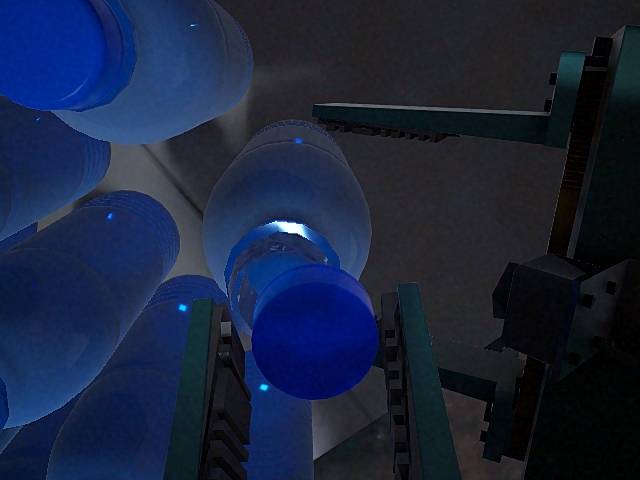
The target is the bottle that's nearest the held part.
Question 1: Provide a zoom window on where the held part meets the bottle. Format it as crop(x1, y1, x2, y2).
crop(180, 190, 440, 450)
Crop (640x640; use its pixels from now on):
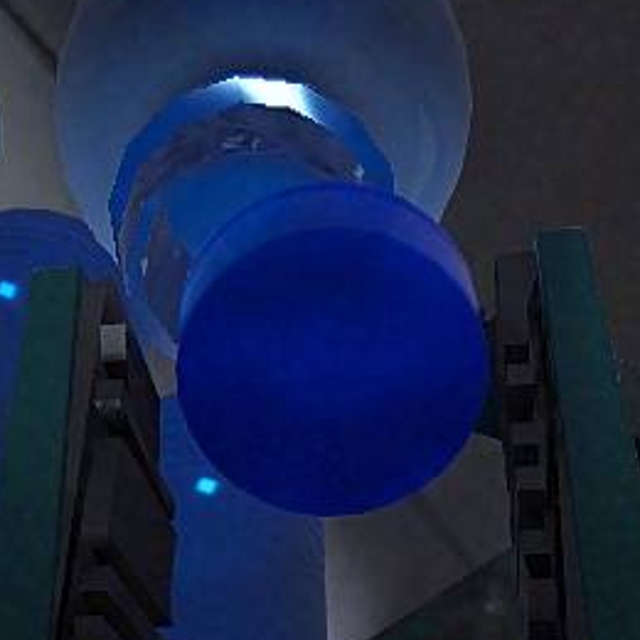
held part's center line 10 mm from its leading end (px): x=332, y=365
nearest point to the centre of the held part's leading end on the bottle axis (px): x=249, y=275
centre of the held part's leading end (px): x=328, y=320
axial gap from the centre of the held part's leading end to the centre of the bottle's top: 1 mm
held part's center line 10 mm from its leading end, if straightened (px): x=330, y=365
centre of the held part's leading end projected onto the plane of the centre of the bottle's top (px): x=328, y=316
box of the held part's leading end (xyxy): [181, 181, 475, 452]

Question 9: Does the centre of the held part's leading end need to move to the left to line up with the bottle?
yes
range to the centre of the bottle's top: 13.9 cm
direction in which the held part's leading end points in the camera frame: [-0.04, -0.28, 0.96]

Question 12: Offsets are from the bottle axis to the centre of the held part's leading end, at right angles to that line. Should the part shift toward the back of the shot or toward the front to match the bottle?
Toward the front

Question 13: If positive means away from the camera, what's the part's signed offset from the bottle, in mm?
+5 mm
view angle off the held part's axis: 24°
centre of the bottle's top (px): x=250, y=271
